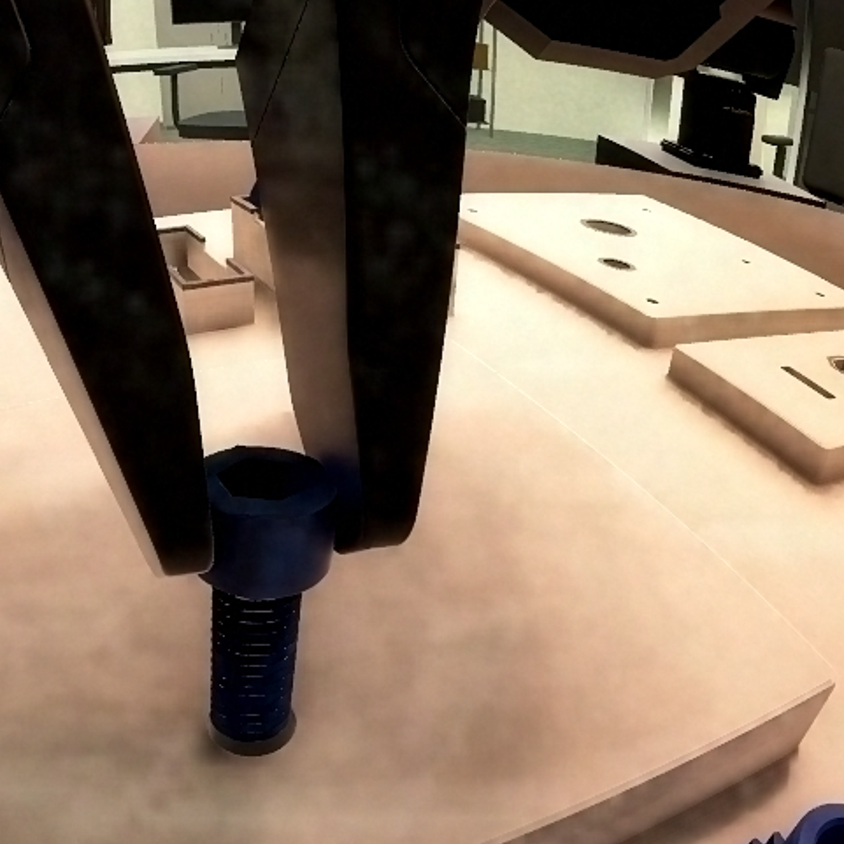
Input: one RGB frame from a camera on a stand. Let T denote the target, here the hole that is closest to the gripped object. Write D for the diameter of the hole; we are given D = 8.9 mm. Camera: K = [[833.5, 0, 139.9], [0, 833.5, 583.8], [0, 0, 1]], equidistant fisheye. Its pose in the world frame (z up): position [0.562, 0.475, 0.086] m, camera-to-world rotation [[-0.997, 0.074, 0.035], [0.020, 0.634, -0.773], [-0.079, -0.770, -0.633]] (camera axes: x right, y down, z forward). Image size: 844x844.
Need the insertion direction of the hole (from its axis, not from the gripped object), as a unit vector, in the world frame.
[0.00, 0.00, -1.00]
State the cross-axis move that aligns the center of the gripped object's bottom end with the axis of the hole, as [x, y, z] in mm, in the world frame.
[-0.2, -0.1, 0.0]
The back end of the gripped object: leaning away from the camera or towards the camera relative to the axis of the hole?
Away
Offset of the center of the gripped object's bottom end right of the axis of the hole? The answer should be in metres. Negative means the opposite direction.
0.000
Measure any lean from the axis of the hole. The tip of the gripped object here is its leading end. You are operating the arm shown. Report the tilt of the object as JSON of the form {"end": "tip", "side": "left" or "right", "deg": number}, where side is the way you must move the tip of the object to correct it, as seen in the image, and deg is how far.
{"end": "tip", "side": "right", "deg": 2}
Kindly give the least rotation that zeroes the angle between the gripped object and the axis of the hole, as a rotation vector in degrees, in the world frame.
[-3, 3, 0]
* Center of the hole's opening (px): [251, 721]
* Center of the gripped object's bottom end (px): [249, 716]
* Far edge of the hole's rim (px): [252, 689]
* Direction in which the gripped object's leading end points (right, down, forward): [0.03, 0.81, 0.59]
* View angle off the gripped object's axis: 45 degrees
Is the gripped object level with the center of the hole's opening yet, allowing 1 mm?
Yes
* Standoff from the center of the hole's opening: 0.001 m
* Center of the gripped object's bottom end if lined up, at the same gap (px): [251, 716]
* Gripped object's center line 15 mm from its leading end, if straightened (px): [251, 607]
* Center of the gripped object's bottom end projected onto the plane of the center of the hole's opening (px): [249, 722]
